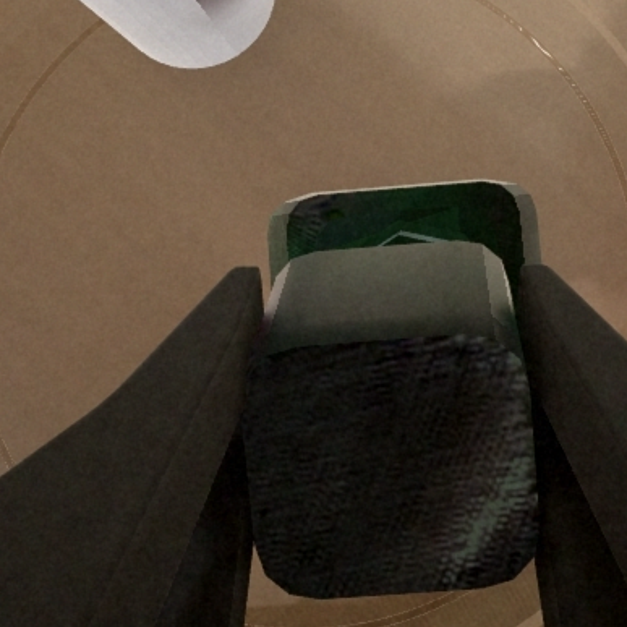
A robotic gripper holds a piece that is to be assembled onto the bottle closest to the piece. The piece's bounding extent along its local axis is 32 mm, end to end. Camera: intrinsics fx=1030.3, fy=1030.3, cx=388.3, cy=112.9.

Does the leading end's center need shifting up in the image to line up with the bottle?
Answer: yes
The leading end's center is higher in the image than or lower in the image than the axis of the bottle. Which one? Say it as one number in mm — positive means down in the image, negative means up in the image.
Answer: 5.7
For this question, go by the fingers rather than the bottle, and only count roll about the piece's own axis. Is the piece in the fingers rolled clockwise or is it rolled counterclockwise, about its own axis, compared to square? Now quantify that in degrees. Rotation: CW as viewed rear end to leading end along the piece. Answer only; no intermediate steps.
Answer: 5° counterclockwise
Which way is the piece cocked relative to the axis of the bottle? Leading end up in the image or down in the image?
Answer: up
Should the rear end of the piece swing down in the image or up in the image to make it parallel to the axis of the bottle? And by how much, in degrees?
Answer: 14° up
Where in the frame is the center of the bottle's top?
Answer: (415, 307)
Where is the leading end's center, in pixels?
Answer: (395, 355)
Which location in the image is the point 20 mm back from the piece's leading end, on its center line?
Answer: (392, 418)
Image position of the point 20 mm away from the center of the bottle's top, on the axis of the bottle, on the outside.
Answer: (420, 316)
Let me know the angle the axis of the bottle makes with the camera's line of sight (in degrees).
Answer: 3
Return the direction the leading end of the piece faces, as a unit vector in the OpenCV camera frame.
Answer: [0.02, -0.11, 0.99]
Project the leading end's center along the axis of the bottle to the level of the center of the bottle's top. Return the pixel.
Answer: (395, 350)
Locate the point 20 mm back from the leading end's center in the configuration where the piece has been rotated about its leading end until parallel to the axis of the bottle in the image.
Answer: (397, 373)
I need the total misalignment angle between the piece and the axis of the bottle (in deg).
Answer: 14
